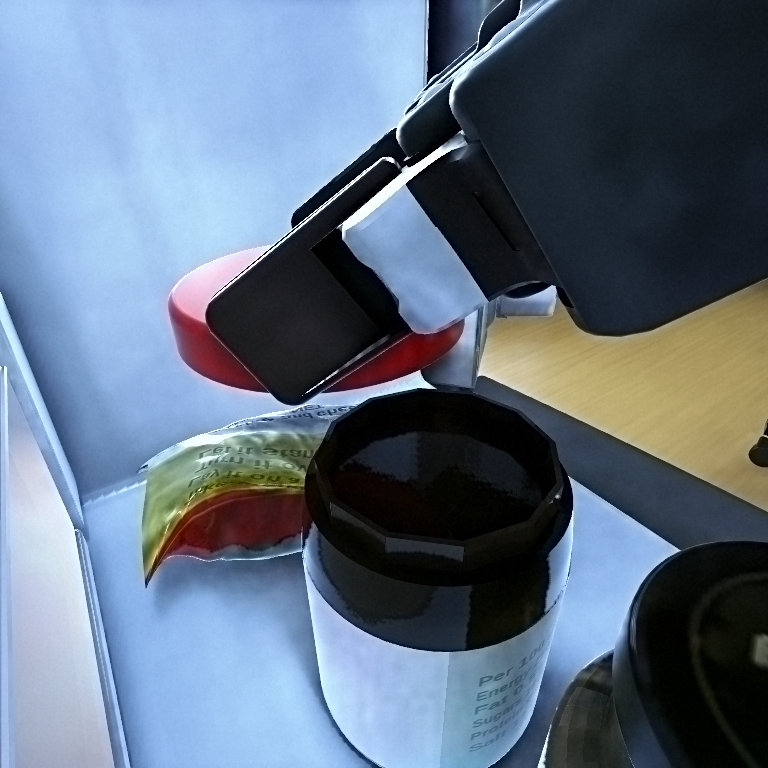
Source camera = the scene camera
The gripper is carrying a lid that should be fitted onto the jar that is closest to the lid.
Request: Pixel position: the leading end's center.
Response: (323,321)

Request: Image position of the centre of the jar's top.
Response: (436,450)

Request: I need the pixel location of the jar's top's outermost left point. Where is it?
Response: (315,453)

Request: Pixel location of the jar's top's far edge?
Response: (425,387)

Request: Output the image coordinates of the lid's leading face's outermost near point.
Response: (308,396)

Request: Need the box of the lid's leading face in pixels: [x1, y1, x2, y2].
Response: [178, 275, 463, 396]

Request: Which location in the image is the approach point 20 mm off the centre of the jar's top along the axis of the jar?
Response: (440,377)

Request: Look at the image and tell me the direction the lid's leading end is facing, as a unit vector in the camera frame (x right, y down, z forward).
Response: [0.03, 0.85, 0.52]

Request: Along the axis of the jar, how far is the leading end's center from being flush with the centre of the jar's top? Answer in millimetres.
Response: 28.0 mm

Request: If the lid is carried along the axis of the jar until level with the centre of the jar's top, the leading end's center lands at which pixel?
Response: (332,421)

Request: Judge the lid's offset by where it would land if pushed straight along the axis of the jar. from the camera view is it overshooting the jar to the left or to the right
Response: to the left

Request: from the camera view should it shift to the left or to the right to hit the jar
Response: to the right

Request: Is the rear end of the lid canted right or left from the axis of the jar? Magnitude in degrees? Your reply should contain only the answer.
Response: 1° left

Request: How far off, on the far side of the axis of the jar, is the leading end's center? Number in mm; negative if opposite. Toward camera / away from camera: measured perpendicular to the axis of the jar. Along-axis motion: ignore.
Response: 13.1

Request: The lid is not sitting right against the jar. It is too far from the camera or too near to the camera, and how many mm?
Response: Too far from the camera, by 13.1 mm.
